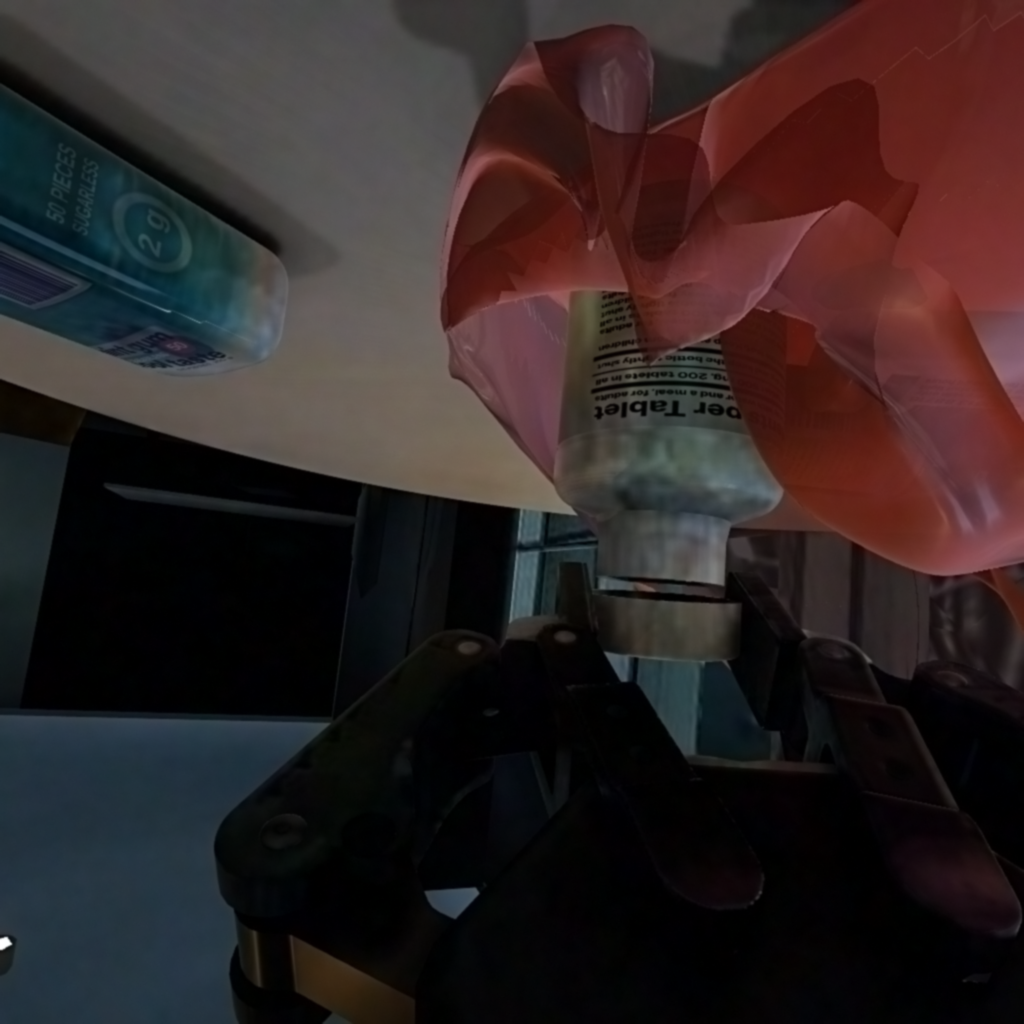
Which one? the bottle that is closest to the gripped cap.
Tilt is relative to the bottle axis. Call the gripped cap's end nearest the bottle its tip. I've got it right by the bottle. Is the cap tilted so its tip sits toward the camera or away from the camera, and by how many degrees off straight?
Tip toward the camera, 5°
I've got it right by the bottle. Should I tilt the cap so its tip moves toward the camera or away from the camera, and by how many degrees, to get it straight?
Tip away from the camera, 5°
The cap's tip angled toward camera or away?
toward
